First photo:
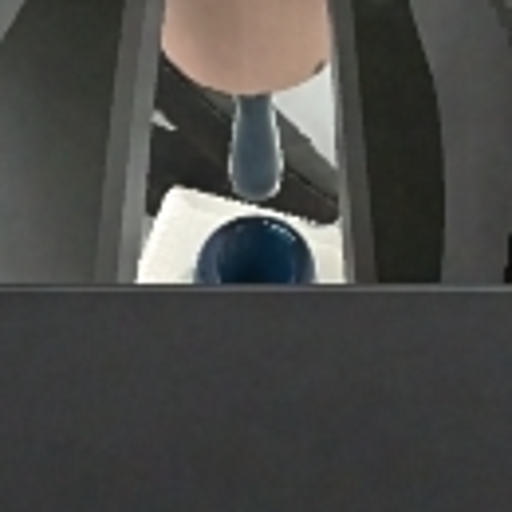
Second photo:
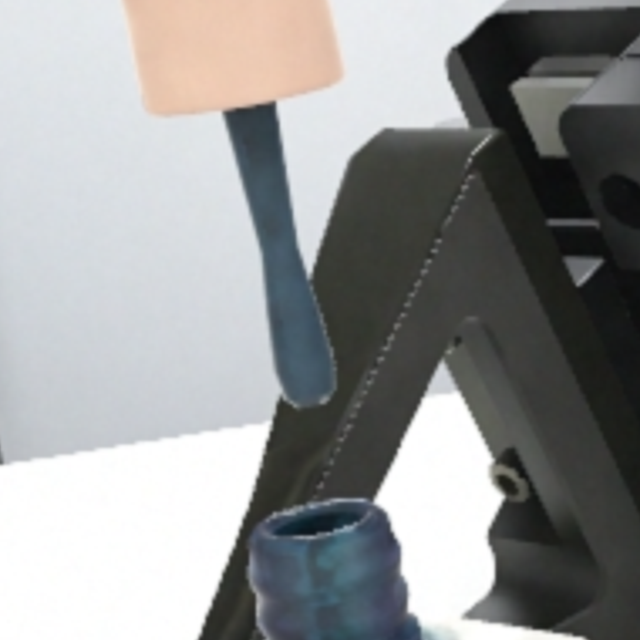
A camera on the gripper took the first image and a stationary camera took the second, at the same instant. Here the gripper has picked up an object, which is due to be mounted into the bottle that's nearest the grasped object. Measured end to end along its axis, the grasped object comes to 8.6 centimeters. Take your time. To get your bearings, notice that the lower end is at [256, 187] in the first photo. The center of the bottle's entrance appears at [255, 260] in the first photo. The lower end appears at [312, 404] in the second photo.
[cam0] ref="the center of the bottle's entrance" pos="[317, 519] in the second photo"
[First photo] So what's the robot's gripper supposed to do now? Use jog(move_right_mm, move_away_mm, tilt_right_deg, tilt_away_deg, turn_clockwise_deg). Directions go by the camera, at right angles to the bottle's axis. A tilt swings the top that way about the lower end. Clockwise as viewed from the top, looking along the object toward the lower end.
jog(-0.2, -1.7, 0, 1, 0)
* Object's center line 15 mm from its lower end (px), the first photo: [253, 91]
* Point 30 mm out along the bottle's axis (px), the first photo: [251, 66]
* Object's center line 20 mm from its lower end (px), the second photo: [260, 158]
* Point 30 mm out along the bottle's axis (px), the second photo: [246, 156]
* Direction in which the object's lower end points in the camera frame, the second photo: [0.15, 0.96, 0.25]
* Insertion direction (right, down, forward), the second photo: [0.13, 0.96, 0.26]
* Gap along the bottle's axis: 10 mm
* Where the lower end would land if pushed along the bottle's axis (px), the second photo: [334, 520]
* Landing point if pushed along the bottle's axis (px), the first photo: [257, 245]
